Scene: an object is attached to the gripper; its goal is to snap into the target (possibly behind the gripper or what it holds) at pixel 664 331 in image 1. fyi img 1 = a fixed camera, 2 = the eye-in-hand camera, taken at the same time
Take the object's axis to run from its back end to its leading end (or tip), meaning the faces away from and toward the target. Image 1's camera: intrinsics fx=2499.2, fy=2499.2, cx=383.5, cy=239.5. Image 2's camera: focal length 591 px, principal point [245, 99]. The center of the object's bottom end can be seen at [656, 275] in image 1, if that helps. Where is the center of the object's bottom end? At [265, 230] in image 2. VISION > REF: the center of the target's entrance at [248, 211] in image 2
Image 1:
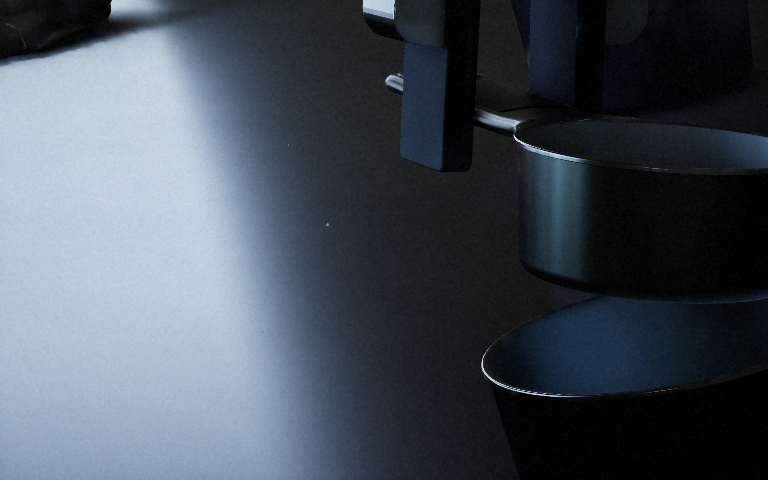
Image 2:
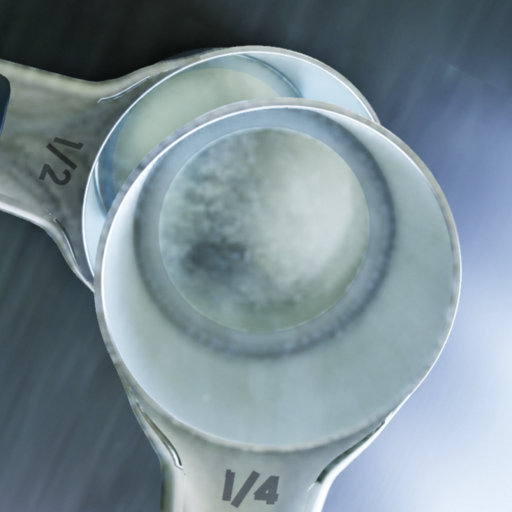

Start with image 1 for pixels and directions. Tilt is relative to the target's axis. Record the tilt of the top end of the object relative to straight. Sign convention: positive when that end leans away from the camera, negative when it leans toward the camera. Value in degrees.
3°
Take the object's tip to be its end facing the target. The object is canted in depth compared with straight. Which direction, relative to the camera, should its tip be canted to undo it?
Away from the camera
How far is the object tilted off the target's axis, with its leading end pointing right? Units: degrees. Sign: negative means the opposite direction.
-14
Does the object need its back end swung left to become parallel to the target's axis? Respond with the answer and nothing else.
yes
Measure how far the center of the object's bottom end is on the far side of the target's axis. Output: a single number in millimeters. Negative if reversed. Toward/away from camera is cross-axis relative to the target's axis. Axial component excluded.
0
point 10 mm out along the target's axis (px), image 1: [655, 282]
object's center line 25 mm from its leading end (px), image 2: [281, 280]
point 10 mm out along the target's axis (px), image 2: [263, 229]
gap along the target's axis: 11 mm
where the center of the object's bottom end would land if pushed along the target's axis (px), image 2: [248, 209]
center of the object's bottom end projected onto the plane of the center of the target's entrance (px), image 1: [666, 331]
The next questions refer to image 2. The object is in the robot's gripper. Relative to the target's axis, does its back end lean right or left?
left
